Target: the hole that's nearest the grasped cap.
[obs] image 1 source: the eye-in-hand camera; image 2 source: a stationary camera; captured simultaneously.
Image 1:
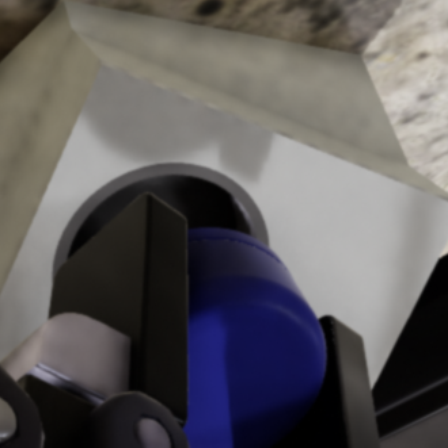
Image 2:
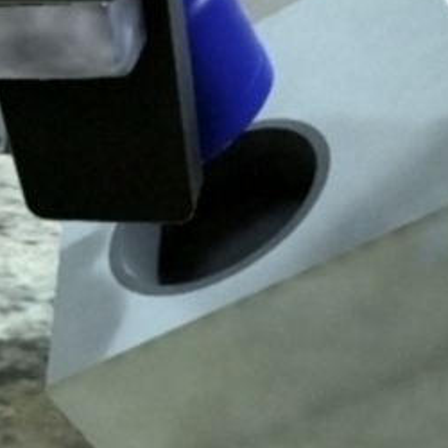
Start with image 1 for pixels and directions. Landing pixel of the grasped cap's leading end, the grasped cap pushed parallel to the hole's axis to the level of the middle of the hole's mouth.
(170, 277)
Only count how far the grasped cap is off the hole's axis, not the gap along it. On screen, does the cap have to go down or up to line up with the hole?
Up
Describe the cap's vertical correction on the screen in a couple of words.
Move it up
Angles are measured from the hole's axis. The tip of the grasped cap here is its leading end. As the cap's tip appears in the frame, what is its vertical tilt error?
Tip tilted up
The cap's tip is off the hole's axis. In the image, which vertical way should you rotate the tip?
Down
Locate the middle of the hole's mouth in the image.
(165, 267)
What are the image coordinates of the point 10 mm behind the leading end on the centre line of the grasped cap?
(213, 353)
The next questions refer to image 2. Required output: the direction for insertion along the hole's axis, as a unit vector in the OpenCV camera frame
[0.52, 0.70, 0.49]
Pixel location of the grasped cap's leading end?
(170, 115)
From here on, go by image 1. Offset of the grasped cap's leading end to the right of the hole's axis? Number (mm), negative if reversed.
+1
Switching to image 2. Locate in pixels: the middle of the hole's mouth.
(214, 202)
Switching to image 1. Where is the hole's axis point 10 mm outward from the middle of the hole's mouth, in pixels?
(182, 293)
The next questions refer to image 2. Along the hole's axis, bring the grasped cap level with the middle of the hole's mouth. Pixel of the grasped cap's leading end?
(221, 192)
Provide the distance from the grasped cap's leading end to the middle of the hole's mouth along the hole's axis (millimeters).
15
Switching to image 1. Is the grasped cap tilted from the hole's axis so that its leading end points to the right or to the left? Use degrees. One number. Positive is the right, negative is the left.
+4
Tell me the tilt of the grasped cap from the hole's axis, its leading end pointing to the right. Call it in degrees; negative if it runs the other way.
+4
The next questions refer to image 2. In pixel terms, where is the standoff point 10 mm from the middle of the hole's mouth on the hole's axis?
(180, 151)
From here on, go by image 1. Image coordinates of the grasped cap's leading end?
(197, 317)
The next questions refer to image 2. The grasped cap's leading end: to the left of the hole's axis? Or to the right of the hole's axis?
Right
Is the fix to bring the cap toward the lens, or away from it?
Toward the lens, 1 mm.
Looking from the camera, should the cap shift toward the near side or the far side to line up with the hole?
Near side
